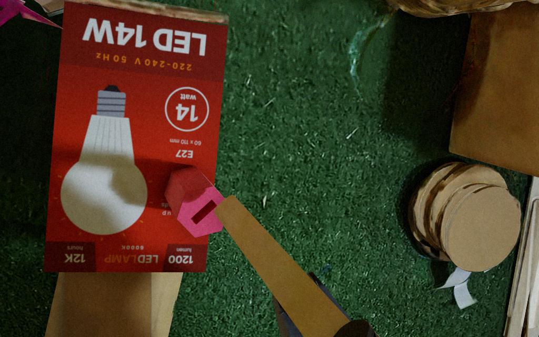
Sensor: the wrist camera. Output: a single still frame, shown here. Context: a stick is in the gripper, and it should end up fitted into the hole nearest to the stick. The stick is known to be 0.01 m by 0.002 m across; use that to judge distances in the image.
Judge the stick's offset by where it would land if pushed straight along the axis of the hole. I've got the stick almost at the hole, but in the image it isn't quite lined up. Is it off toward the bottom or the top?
top
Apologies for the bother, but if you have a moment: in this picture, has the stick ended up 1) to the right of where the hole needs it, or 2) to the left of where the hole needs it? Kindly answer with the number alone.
1
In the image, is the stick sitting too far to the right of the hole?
Yes
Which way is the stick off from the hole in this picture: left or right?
right
